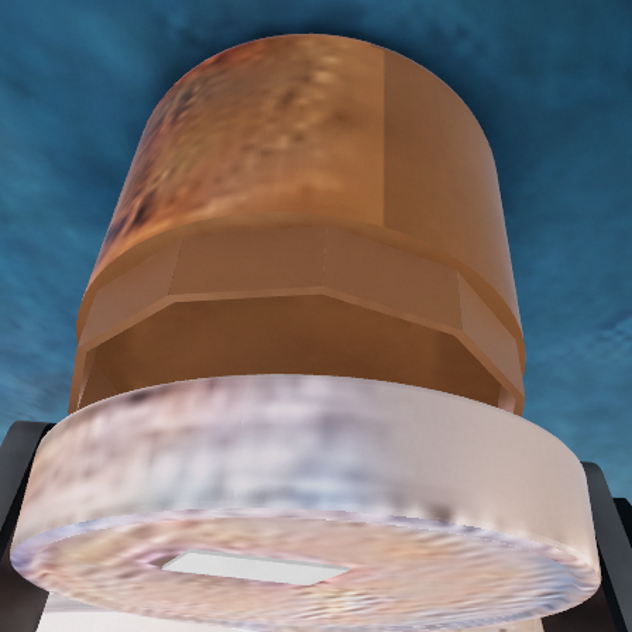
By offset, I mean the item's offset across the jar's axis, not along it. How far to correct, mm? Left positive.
3 mm

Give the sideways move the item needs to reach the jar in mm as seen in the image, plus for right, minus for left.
-3 mm

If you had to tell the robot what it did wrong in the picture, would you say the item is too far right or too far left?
I'd say it's too far right.

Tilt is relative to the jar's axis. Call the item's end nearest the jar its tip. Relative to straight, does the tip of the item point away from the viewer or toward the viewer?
toward

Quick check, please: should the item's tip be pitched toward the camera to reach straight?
No

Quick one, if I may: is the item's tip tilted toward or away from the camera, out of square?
Toward
